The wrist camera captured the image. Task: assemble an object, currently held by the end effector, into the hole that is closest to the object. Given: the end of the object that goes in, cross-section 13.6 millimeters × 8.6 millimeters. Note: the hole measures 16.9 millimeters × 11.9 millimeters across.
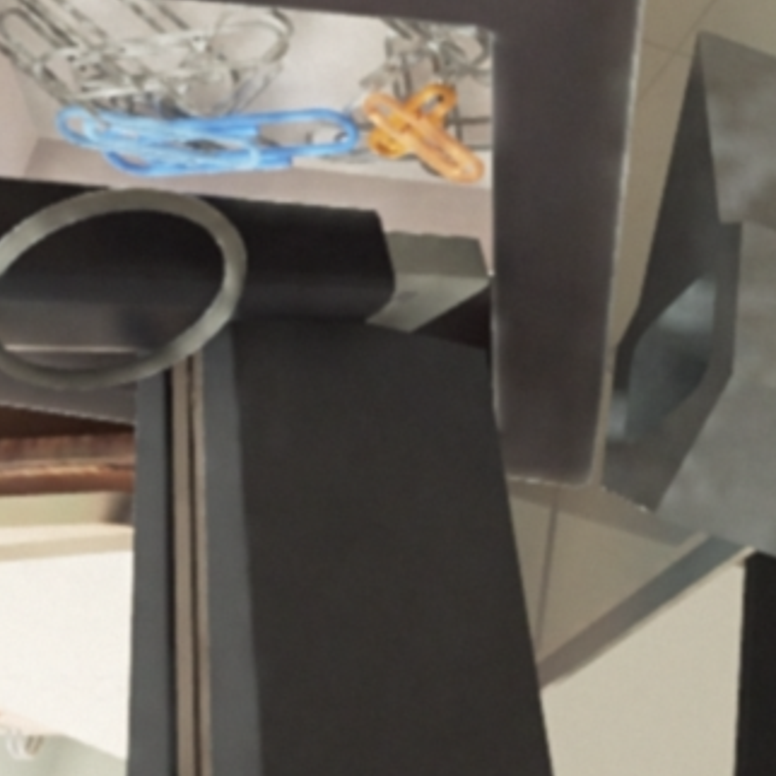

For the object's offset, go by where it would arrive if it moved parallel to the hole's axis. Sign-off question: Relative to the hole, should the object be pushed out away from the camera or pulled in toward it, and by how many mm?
Out away from the camera, 2.7 mm
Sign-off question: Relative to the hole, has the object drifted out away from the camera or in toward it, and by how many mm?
In toward the camera, 2.7 mm
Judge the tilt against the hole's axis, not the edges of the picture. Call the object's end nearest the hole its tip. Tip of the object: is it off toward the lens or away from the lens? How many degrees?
Away from the lens, 32°
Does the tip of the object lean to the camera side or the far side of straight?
It leans to the far side, by 32°.
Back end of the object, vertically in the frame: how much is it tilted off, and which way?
11°, down
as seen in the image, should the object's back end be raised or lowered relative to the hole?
it should be raised.
